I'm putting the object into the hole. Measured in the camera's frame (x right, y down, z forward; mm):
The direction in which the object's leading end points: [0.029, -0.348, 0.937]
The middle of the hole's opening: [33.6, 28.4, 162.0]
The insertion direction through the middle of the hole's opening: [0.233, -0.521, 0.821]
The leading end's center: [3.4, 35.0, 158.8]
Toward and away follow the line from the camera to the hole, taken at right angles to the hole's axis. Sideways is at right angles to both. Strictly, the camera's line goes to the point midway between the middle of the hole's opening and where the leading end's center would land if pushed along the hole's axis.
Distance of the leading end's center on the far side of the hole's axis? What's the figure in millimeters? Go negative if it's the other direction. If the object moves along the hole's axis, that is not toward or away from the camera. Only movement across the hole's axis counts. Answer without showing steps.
+6.2

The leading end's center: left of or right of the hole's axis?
left

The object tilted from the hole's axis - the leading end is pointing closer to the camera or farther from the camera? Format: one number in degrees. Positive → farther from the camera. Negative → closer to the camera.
+13

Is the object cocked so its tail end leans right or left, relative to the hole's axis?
right
